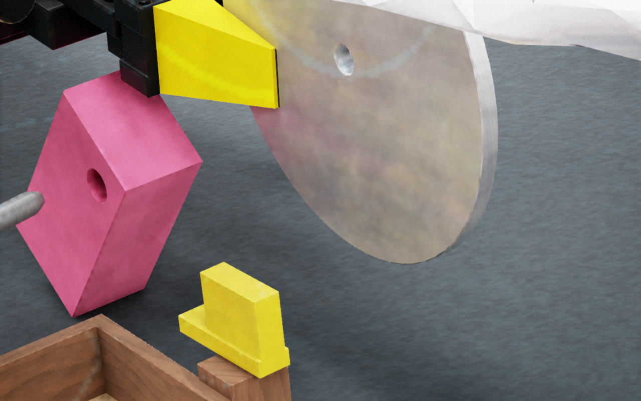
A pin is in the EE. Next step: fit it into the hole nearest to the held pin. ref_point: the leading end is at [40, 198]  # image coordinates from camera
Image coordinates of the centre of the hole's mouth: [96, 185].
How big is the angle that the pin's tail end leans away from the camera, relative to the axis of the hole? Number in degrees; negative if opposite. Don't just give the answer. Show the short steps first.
If it were straight, the pin would be seen about 66° from end-on
It's seen about 54° from end-on
Its tail end leans 66 - 54 = 12° nearer to the camera, so its leading end points further from the camera
Answer: -12

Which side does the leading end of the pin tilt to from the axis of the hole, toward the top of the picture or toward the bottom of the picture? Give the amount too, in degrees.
Up, 5°

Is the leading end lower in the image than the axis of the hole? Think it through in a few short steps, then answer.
Leading end at [40, 198], hole at [96, 185]
Gap along the axis ≈ 17.8 mm
Pushed straight in, it lands at [94, 177]
Its miss has a component of 8.9 px toward the top of the picture
Scale that way ≈ 3.57 px/mm
Offset = 8.9 / 3.57 = 2.5 mm
Answer: No

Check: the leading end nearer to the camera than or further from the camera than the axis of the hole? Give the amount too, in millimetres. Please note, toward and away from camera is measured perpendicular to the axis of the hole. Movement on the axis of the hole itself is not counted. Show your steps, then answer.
Leading end at [40, 198], hole at [96, 185]
Gap along the axis ≈ 17.8 mm
Pushed straight in, it lands at [94, 177]
Its miss has a component of 1.3 px nearer to the camera
Scale that way ≈ 1.52 px/mm
Offset = 1.3 / 1.52 = 0.9 mm
Answer: Nearer, 0.9 mm

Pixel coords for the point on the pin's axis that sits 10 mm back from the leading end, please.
[13, 211]

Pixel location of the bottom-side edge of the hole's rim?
[103, 203]

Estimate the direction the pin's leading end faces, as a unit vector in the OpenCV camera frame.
[0.66, -0.37, 0.66]
